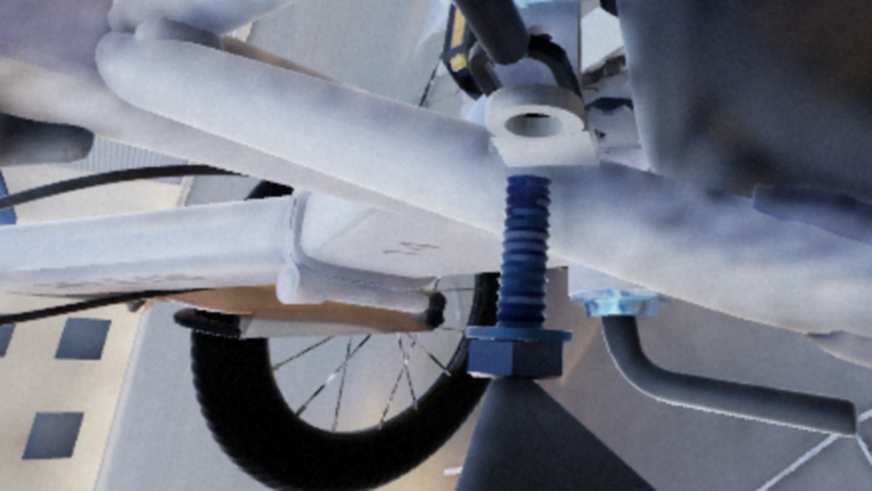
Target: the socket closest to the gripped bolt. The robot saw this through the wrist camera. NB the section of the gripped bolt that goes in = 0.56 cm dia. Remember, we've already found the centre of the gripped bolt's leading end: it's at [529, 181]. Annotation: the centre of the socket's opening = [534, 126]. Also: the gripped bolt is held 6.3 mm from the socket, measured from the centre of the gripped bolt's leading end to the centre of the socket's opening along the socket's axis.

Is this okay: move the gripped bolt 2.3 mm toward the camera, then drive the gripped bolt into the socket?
No. Swing the gripped bolt's tail end 5 deg toward the camera, pivoting on its leading end. Then make that move, and guide it straight in.
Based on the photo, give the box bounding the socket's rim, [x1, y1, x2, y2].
[505, 113, 563, 137]
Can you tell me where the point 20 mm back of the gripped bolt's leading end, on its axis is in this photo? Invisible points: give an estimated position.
[518, 357]
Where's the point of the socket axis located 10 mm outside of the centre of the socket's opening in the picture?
[531, 205]
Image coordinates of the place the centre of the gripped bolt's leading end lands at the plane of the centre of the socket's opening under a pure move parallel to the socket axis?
[531, 133]
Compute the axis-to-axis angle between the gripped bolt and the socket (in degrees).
5 deg
